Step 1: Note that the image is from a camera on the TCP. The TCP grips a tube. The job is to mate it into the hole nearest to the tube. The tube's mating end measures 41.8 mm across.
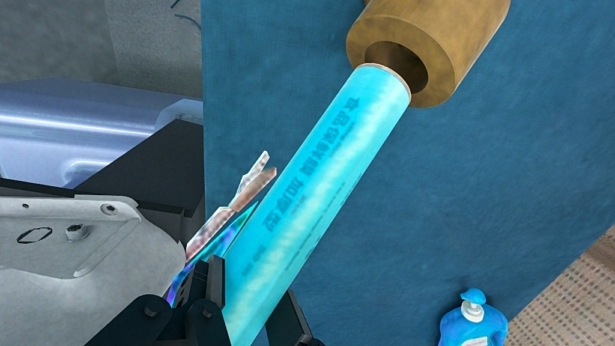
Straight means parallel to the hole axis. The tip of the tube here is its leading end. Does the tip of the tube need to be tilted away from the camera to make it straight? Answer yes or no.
no
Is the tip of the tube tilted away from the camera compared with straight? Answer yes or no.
yes
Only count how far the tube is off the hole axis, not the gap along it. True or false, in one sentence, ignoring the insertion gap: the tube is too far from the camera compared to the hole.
True, it is too far from the camera.
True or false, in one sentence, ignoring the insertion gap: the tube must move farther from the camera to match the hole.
False, it must not move farther from the camera.
